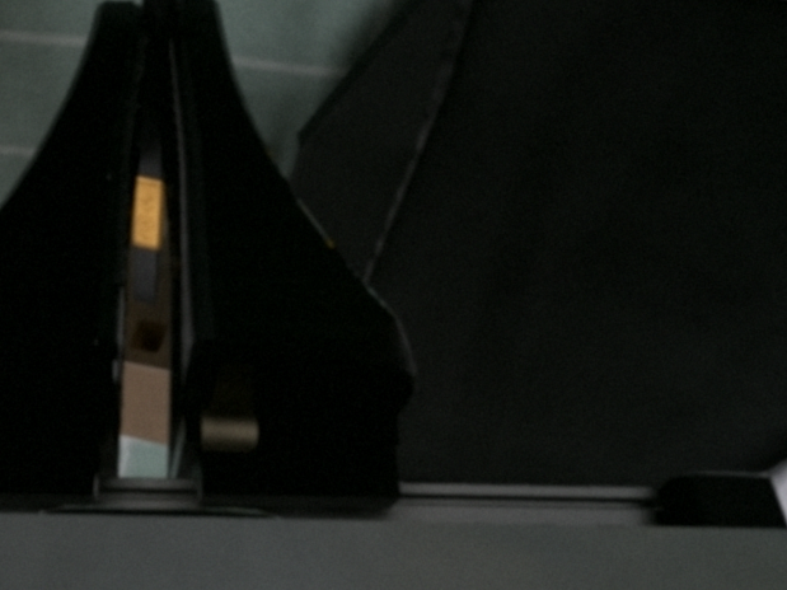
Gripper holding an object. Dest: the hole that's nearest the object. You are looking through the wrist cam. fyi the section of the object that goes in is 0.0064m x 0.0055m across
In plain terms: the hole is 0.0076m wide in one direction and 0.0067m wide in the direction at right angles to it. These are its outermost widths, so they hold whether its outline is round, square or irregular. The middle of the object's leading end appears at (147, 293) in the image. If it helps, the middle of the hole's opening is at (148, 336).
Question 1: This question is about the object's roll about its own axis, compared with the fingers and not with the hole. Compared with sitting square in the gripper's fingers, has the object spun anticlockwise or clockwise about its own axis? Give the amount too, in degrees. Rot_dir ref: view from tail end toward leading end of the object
Clockwise, 14.0°
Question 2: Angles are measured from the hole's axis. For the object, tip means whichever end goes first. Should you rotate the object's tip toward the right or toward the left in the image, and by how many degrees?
Toward the right, 7.2°
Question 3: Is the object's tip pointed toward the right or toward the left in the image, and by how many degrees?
Toward the left, 7.2°
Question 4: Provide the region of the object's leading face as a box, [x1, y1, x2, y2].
[130, 279, 163, 307]
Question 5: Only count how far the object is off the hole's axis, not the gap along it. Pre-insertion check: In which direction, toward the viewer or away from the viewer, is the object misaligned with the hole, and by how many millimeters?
Away from the viewer, 5.1 mm
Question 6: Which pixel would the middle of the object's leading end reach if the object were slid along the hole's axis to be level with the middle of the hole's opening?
(150, 315)
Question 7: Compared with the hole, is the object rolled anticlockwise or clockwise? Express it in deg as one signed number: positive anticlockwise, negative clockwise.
1.8
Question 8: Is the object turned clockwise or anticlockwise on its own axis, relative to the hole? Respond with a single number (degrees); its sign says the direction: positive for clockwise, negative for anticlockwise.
-1.8
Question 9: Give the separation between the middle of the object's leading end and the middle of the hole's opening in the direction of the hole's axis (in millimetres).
8.0 mm
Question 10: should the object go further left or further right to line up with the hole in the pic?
further left
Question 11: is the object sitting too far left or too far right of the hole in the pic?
too far right
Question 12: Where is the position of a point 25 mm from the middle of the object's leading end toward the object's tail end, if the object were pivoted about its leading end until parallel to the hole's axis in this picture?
(134, 212)
